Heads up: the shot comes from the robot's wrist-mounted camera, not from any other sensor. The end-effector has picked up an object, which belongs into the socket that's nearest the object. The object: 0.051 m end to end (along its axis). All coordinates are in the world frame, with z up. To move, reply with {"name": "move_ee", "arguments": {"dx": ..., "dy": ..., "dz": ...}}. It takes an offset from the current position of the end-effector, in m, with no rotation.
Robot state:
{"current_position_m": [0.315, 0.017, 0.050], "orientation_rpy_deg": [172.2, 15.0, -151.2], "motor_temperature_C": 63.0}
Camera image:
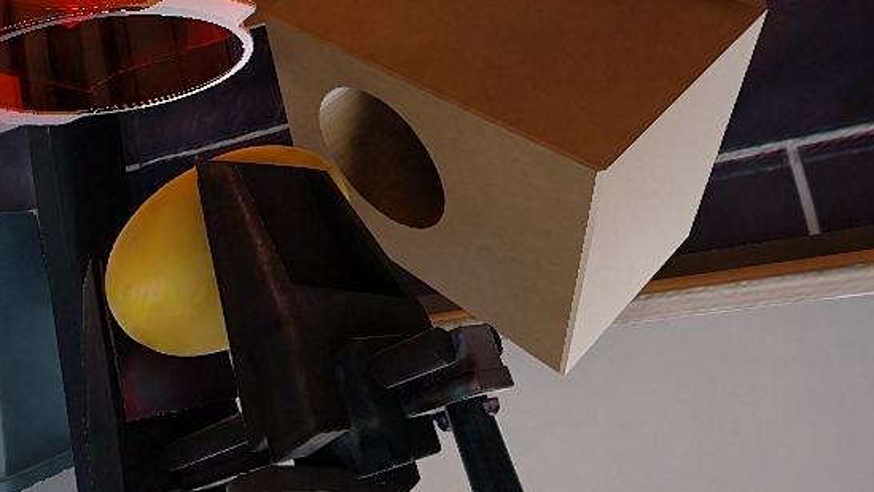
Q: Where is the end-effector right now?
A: [0.315, 0.017, 0.050]
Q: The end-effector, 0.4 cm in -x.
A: {"name": "move_ee", "arguments": {"dx": -0.004, "dy": 0.000, "dz": 0.000}}
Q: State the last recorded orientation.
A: [172.2, 15.0, -151.2]
